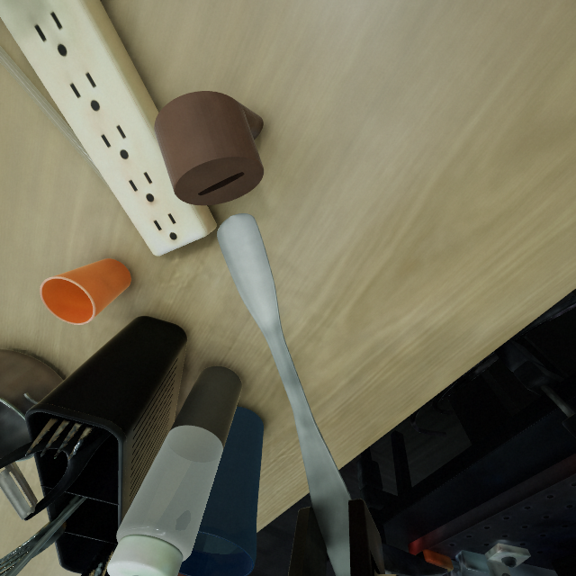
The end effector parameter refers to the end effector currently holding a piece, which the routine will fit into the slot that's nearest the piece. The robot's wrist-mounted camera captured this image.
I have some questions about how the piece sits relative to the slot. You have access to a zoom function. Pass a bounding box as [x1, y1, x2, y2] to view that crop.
[130, 110, 360, 340]
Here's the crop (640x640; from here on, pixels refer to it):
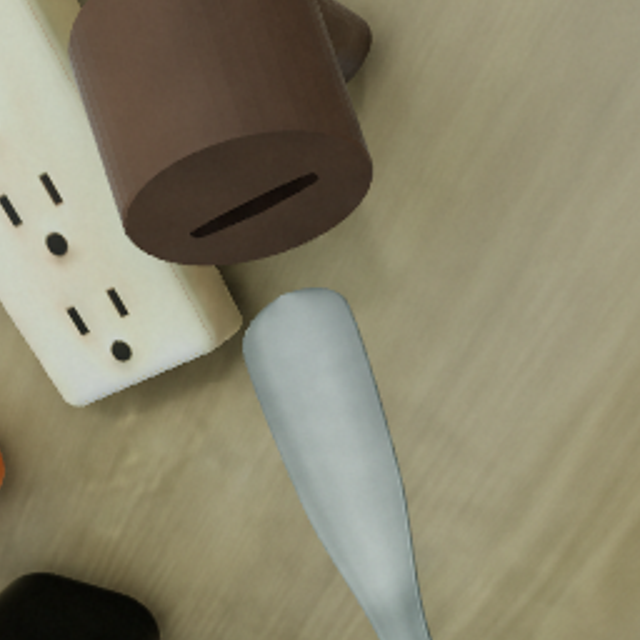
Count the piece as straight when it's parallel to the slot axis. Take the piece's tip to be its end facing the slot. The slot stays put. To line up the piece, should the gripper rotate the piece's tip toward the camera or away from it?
Rotate the tip 2° toward the camera.
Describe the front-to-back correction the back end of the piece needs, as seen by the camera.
Leaning away from the camera
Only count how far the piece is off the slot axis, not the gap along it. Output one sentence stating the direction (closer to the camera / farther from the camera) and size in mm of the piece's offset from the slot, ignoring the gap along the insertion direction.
The piece is 4.1 mm farther from the camera.
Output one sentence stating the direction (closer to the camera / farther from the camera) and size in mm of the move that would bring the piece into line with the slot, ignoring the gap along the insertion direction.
Move it 4.1 mm closer to the camera.
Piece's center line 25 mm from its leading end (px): [329, 423]
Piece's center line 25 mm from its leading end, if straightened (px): [327, 424]
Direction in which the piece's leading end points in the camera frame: [-0.34, -0.94, 0.08]
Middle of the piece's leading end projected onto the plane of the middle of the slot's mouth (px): [258, 217]
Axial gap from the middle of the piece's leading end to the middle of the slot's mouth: 15.4 mm
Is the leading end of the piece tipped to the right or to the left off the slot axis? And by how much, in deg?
Left, 1°
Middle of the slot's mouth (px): [254, 207]
